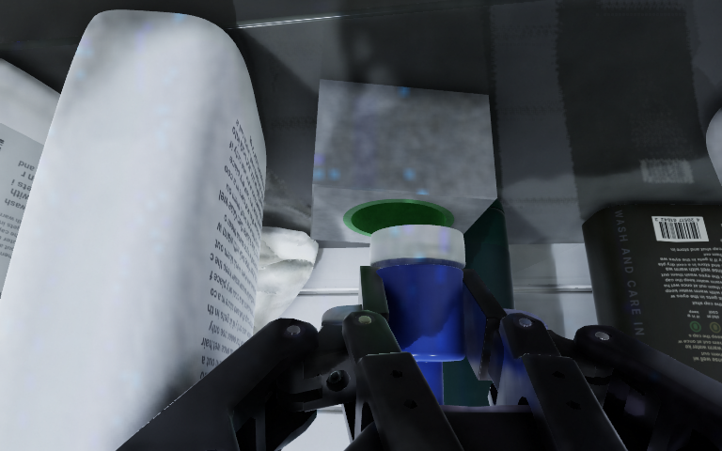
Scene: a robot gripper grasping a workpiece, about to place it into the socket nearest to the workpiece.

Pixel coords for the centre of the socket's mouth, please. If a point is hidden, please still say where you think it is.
(398, 221)
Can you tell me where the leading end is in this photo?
(416, 237)
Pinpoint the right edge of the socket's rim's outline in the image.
(446, 220)
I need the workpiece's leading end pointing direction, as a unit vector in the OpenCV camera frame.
[0.01, -0.96, 0.28]
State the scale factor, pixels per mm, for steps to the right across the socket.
2.7
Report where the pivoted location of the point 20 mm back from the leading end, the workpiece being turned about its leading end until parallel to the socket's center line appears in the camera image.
(417, 292)
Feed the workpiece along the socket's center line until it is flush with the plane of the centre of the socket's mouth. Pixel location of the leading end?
(416, 220)
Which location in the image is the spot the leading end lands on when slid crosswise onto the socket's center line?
(398, 238)
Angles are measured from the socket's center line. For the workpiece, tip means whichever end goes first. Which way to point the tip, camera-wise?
Away from the camera.
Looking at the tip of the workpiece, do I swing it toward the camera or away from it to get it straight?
Away
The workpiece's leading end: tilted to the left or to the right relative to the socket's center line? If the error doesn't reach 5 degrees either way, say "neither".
neither
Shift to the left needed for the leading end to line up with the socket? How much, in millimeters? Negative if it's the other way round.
+6.5
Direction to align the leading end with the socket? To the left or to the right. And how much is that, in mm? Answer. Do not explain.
6.5 mm left
